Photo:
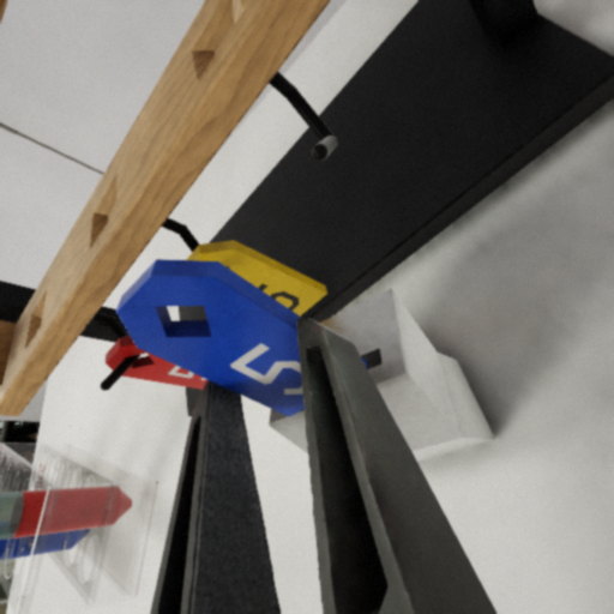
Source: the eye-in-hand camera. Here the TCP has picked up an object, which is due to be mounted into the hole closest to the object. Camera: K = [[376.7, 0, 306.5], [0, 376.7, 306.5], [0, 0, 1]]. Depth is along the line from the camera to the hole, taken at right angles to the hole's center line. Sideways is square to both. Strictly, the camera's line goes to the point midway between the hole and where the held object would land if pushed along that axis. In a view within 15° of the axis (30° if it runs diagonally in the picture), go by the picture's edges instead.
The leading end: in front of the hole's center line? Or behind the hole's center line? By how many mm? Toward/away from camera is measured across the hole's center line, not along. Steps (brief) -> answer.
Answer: Leading end at (326, 390), hole at (336, 373)
Gap along the axis ≈ 5.5 mm
Pushed straight in, it lands at (336, 399)
Its miss has a component of 17.8 px toward the viewer
Scale that way ≈ 2.3 px/mm
Offset = 17.8 / 2.3 = 7.7 mm
Answer: 7.7 mm in front
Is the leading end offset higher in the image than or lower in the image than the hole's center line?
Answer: Lower
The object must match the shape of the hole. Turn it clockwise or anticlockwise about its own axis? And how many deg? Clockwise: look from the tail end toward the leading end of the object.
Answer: 1 degree clockwise
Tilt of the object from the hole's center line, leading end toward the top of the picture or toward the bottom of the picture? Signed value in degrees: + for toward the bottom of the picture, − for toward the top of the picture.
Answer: -10
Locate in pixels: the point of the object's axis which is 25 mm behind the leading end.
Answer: (259, 353)
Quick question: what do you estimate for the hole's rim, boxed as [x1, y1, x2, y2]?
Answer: [295, 347, 382, 397]
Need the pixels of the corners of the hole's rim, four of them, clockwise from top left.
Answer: (296, 382), (379, 347), (382, 363), (295, 397)
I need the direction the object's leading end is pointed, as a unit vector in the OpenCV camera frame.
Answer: [0.69, 0.48, 0.54]
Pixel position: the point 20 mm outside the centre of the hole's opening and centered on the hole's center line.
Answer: (297, 336)
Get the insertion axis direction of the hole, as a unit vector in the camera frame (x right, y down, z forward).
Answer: [0.58, 0.62, 0.52]
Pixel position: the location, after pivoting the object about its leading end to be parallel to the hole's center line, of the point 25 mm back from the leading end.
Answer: (270, 339)
